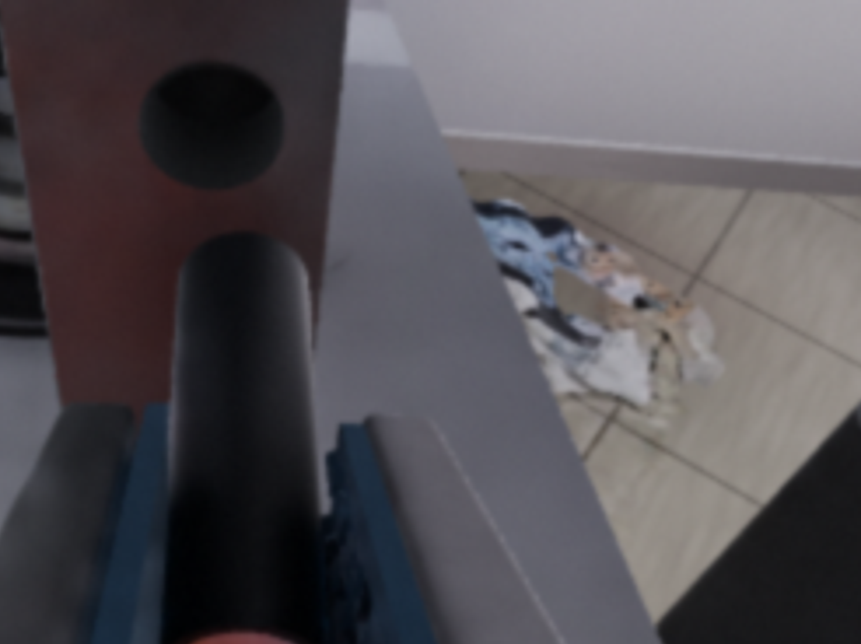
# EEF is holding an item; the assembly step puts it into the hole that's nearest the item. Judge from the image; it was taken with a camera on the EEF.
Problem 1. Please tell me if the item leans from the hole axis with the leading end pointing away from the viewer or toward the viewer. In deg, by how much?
away, 2°
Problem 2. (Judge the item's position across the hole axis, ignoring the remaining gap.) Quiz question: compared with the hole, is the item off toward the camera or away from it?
Away from it
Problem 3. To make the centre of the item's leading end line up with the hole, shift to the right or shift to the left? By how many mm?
left, 4.2 mm
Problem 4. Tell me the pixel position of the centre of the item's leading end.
[243, 273]
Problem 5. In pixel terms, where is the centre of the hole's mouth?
[211, 128]
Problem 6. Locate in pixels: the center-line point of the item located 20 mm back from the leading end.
[242, 402]
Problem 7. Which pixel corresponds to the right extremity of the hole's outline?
[285, 132]
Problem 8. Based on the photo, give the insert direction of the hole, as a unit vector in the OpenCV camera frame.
[0.02, -0.78, 0.63]
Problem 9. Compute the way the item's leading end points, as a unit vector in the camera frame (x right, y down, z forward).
[0.00, -0.76, 0.65]
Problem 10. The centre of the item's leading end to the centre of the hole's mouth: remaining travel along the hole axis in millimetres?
13.8 mm
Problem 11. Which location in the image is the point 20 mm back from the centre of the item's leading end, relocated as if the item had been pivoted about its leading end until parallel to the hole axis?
[239, 406]
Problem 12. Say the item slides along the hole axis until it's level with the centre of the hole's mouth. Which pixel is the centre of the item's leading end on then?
[244, 196]
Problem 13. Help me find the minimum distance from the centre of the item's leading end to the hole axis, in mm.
9.9 mm
